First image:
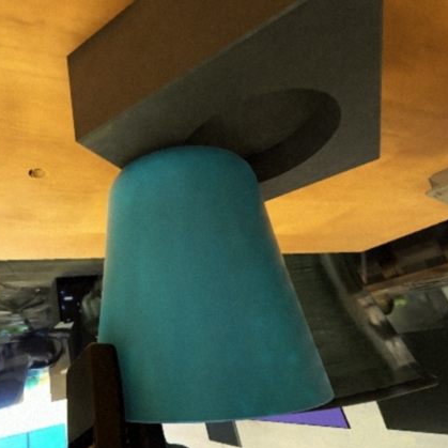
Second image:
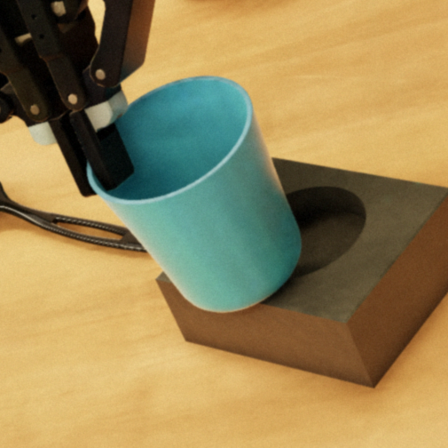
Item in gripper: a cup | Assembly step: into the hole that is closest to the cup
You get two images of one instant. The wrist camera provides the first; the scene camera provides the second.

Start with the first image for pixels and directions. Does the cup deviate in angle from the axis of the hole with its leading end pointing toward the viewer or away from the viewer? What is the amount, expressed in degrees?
Toward, 1°
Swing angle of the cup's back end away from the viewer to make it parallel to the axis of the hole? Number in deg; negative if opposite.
-1
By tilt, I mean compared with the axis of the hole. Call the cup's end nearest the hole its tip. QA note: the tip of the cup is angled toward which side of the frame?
Right
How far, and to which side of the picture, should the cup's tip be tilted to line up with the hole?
5° to the left
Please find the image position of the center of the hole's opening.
(253, 150)
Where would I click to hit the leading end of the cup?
(178, 179)
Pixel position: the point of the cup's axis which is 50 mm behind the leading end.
(193, 298)
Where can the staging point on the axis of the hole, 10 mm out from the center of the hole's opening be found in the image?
(260, 171)
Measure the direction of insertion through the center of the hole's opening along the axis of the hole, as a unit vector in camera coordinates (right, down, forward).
[-0.16, -0.92, 0.37]
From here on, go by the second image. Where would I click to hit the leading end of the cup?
(245, 268)
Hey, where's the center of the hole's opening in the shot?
(299, 232)
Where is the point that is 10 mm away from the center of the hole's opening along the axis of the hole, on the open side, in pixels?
(292, 215)
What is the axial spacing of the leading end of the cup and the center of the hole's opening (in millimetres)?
2.8 mm
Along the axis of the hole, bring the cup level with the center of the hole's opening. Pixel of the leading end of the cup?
(247, 273)
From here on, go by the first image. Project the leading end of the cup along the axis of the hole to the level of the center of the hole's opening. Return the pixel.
(177, 173)
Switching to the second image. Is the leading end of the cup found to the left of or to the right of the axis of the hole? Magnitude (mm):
Left, 29.2 mm
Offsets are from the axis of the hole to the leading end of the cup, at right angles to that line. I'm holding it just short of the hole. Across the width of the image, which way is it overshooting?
To the left.
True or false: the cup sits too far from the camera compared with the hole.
False
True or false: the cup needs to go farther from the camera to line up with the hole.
True
